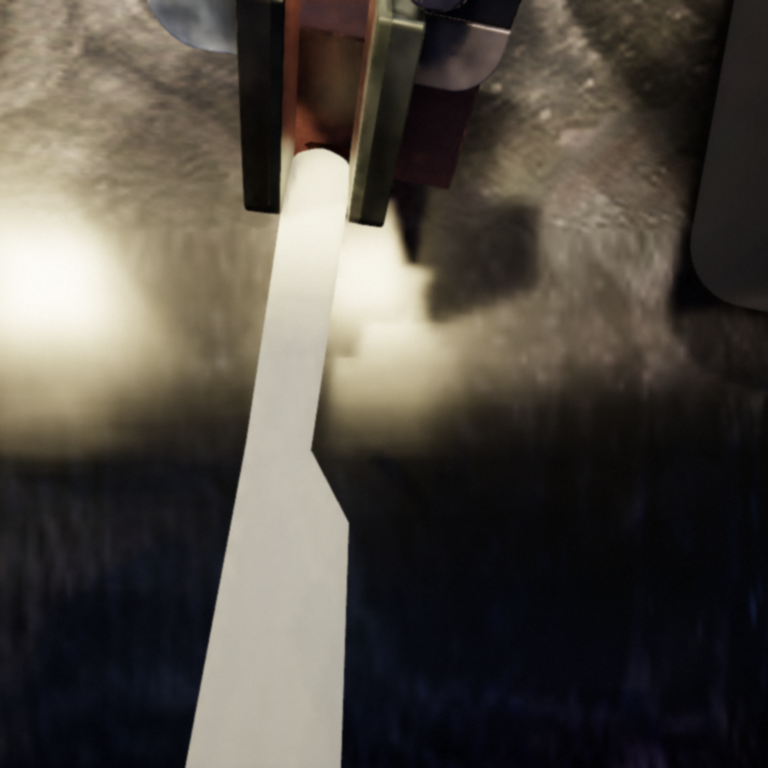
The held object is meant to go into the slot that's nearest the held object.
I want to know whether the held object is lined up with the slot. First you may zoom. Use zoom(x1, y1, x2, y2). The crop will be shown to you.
zoom(220, 60, 480, 320)
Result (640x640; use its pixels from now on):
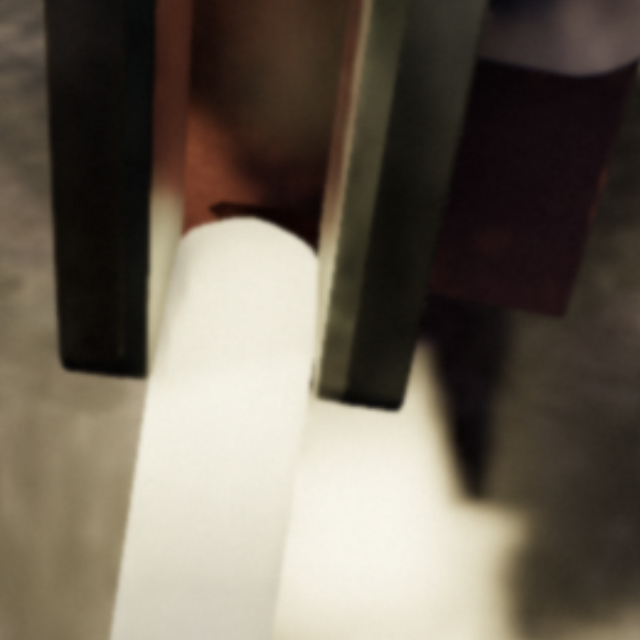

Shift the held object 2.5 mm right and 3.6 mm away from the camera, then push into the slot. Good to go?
No. Tilt the held object's back end 6° left, pivoting on its leading end. Then make that move, and push it straight in.

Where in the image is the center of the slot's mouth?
(282, 221)

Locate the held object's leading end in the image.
(250, 225)

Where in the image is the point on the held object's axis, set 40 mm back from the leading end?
(211, 582)

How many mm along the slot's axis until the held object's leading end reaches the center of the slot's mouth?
7.5 mm

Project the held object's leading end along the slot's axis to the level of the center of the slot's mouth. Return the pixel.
(264, 175)

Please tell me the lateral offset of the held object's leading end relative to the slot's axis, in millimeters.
4.4 mm

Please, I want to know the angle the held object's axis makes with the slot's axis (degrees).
6°
